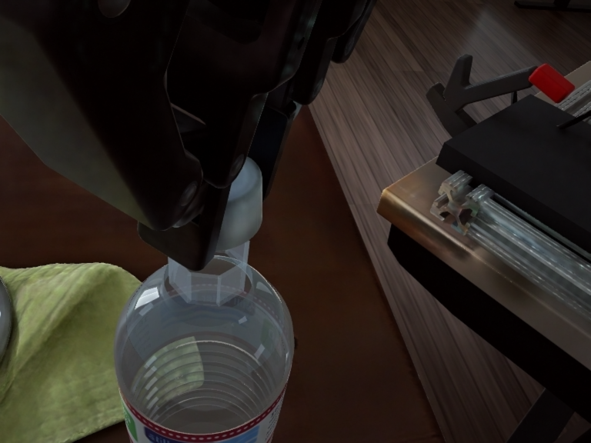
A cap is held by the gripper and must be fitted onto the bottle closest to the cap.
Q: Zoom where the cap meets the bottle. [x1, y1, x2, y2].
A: [110, 140, 300, 330]
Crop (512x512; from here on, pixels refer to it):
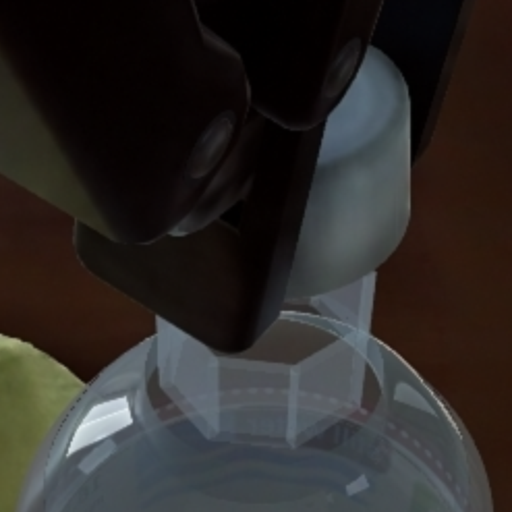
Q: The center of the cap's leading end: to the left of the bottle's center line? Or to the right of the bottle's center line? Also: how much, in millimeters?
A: Right, 0.6 mm
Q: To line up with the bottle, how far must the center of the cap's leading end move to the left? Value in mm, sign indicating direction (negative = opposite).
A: 0.6
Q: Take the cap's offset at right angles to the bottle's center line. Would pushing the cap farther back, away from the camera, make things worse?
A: Yes
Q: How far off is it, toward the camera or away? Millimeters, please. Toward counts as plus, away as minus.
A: -9.2 mm
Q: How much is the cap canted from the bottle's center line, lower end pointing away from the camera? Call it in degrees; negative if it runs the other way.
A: -2
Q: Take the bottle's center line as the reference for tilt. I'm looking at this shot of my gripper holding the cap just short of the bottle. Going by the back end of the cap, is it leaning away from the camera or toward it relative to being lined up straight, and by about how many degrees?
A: Away from the camera, 2°
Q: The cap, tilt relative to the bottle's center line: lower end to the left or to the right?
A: Right
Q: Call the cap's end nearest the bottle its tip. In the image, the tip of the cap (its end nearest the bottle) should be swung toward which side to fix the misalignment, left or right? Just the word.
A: left
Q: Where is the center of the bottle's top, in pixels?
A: (269, 291)
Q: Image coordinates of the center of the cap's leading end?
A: (278, 209)
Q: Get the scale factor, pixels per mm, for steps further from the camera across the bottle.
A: 6.7
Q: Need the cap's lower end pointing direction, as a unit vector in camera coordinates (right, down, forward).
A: [-0.06, 0.74, 0.66]
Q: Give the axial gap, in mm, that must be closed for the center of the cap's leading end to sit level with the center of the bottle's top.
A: 3.9 mm
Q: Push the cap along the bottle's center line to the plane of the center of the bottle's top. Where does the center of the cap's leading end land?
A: (277, 233)
